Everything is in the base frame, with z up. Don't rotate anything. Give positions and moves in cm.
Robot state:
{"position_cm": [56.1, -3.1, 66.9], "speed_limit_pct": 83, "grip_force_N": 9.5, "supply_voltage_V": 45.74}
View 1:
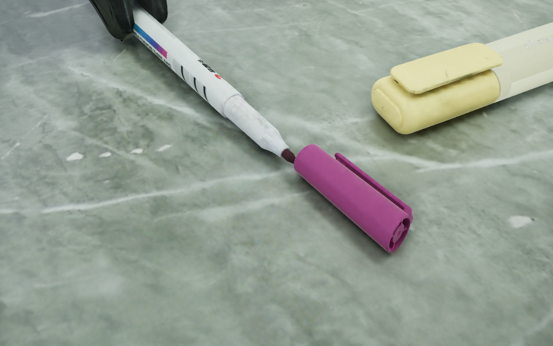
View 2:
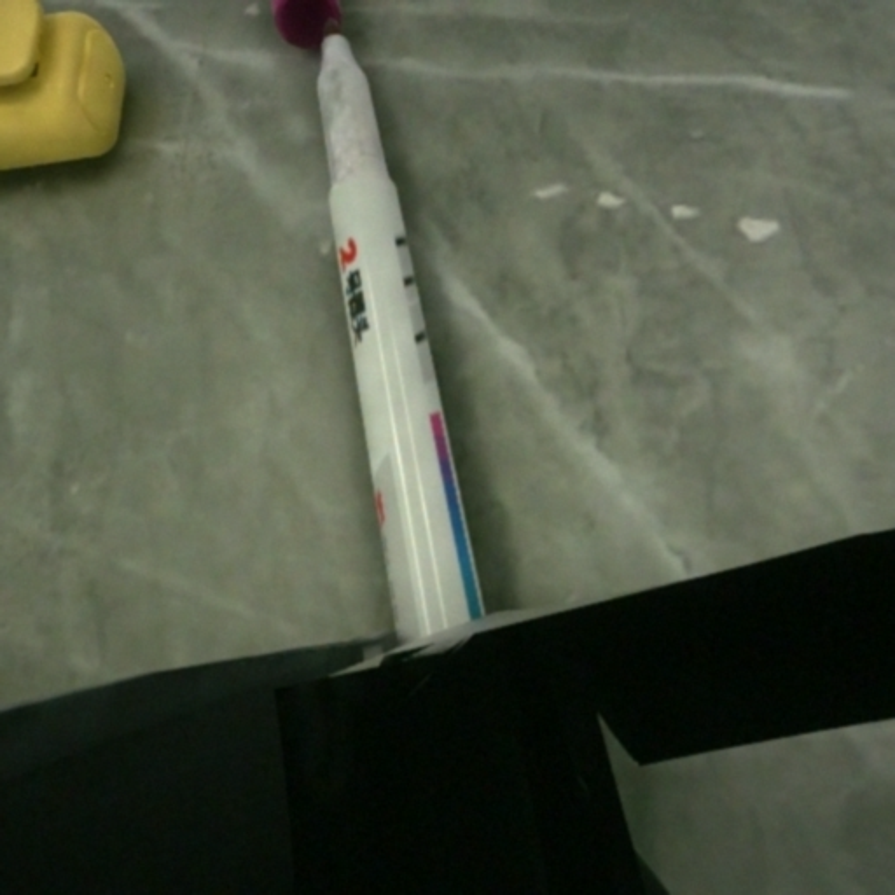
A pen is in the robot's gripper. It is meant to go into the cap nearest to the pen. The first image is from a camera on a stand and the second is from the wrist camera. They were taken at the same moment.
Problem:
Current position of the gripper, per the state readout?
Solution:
[56.1, -3.1, 66.9]

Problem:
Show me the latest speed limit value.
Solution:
83%
